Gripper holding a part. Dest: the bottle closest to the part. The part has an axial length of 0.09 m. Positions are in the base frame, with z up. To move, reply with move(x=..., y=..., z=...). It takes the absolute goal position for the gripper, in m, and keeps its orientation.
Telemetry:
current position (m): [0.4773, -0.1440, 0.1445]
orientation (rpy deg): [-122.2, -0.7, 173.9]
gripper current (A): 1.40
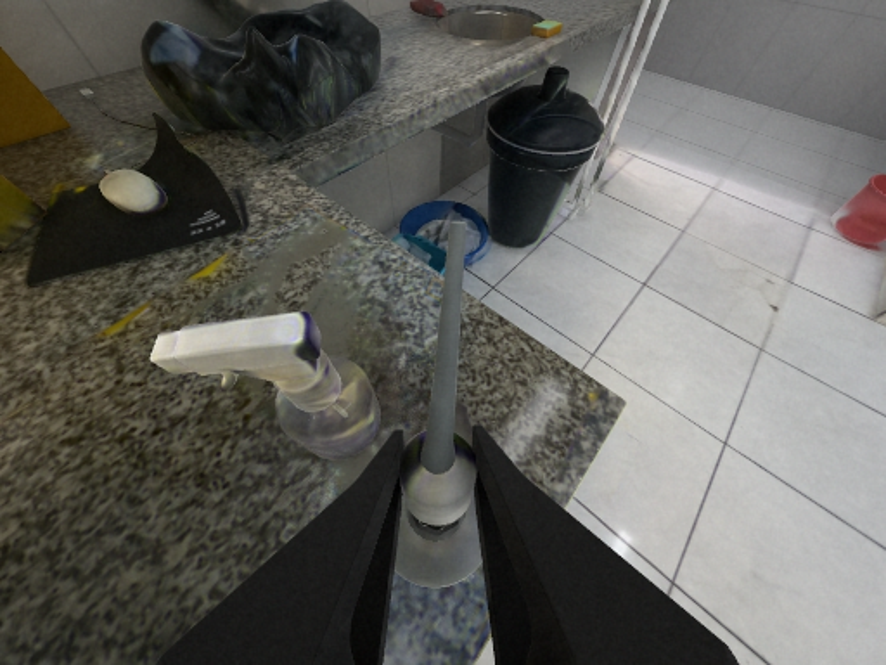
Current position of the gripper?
[0.4773, -0.1440, 0.1445]
